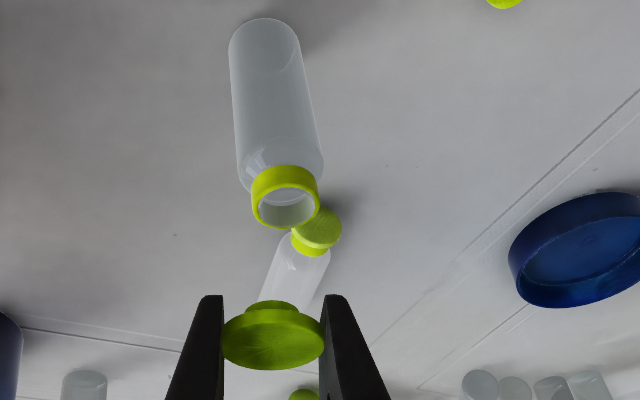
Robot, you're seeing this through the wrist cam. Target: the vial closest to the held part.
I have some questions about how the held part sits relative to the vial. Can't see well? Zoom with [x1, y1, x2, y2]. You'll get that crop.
[110, 90, 390, 370]
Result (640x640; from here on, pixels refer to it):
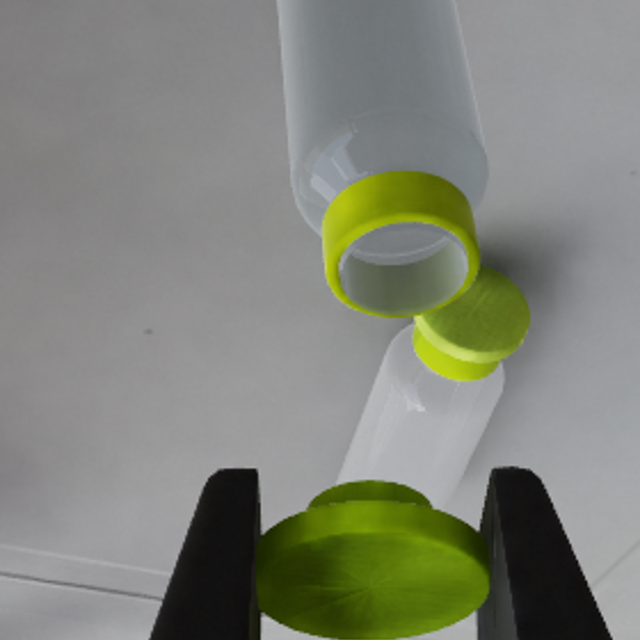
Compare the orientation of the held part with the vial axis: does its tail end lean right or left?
Left
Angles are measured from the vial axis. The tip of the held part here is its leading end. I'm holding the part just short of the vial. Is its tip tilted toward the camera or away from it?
Toward the camera.
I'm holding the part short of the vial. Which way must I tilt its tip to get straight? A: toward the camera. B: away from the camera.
B
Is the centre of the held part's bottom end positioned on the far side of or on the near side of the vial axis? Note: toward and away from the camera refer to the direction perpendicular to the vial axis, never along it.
Near side
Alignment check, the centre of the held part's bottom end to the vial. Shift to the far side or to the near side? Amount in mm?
Far side, 6 mm
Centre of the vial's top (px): (404, 269)
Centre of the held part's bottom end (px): (370, 510)
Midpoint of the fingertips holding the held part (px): (372, 503)
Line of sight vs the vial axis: 48.4°
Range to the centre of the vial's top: 13.4 cm
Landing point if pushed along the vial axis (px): (338, 234)
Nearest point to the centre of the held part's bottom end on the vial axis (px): (445, 540)
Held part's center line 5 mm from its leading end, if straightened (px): (376, 569)
